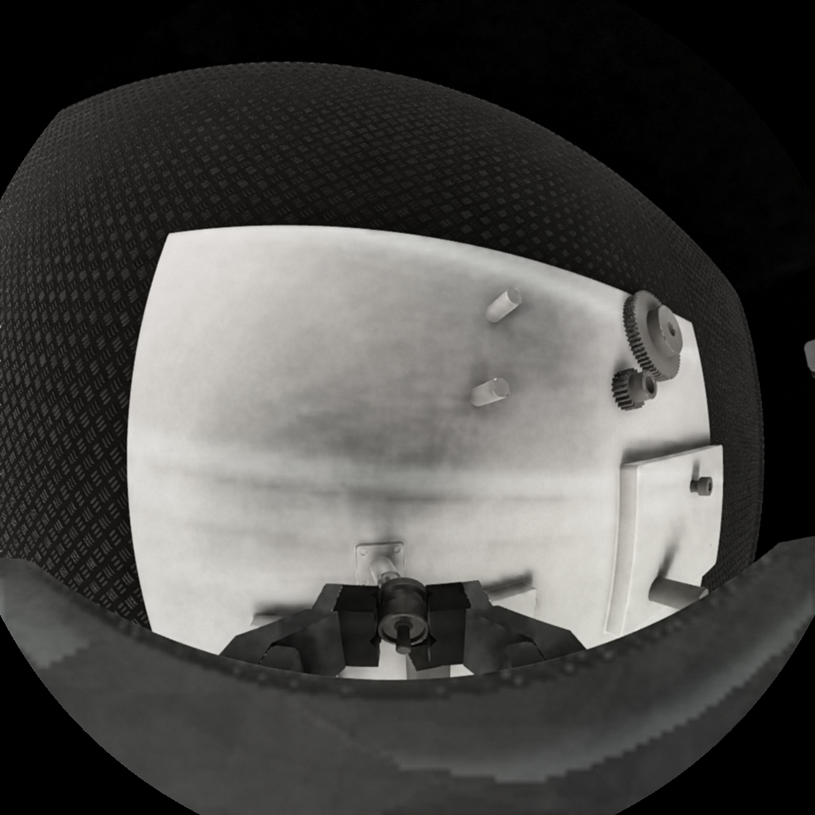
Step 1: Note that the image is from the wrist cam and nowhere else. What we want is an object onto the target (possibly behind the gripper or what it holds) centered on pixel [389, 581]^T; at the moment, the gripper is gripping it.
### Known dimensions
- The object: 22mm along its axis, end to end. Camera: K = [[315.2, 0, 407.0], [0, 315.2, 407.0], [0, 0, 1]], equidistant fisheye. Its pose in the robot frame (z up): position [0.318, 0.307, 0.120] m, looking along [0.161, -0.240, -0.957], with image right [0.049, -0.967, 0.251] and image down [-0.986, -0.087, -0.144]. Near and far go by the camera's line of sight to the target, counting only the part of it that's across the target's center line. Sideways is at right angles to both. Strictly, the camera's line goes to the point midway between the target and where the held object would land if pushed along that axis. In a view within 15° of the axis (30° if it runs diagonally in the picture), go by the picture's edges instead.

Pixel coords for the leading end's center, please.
(403, 595)
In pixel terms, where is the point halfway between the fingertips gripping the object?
(403, 603)
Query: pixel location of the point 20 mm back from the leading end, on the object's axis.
(403, 644)
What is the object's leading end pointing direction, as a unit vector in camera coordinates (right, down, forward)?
[-0.02, -0.10, 0.99]
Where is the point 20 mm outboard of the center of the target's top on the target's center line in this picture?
(404, 609)
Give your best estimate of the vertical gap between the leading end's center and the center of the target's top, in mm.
11.1 mm
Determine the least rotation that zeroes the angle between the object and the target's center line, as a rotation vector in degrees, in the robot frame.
[12, 15, 0]
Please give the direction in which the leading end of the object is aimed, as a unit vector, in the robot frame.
[0.26, -0.21, -0.94]
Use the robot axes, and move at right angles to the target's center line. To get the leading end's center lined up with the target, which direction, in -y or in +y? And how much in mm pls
+y, 1.9 mm
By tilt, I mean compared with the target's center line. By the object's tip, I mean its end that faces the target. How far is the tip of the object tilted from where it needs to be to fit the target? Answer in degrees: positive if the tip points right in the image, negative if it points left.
+18.1°
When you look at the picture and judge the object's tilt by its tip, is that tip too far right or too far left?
The tip is too far right.
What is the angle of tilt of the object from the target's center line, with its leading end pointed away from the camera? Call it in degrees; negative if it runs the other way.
-7.8
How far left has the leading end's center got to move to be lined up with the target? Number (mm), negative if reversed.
1.7
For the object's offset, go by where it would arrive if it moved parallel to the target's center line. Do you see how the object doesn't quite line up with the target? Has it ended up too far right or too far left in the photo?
It's ended up too far right.
